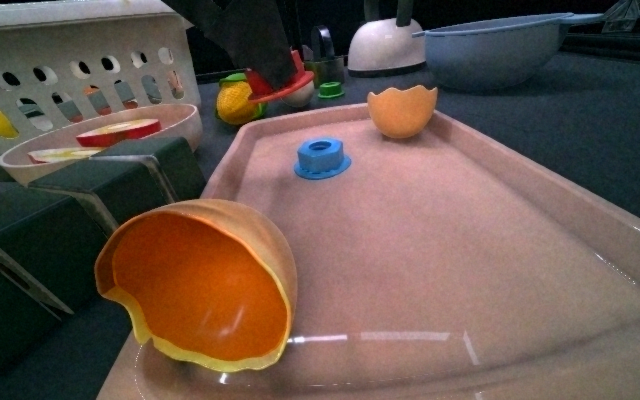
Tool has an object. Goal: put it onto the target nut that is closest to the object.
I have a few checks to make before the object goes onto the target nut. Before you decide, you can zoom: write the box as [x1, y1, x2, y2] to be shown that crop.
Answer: [200, 40, 370, 210]
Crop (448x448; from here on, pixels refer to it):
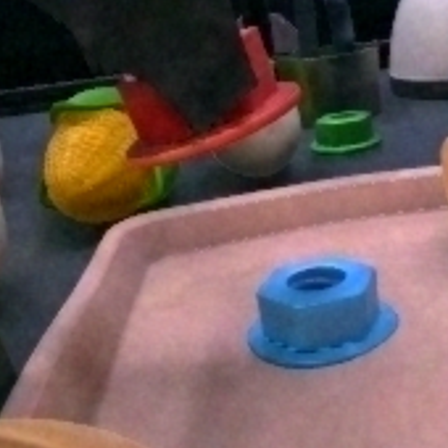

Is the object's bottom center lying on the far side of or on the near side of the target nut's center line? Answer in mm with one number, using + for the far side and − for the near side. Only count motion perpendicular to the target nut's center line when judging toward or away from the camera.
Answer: -2.1

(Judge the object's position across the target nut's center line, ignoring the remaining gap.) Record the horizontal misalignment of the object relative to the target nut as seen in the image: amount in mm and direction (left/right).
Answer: 15.1 mm left

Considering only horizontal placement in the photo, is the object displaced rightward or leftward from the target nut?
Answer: It's displaced leftward.

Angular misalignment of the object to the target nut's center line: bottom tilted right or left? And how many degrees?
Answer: 11.2° right

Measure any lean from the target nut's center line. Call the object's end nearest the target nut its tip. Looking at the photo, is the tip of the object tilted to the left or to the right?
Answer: To the right.
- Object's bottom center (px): (215, 130)
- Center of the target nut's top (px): (316, 278)
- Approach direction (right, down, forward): [0.12, 0.82, 0.56]
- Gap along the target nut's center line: 32.4 mm
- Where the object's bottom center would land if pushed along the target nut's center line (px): (247, 292)
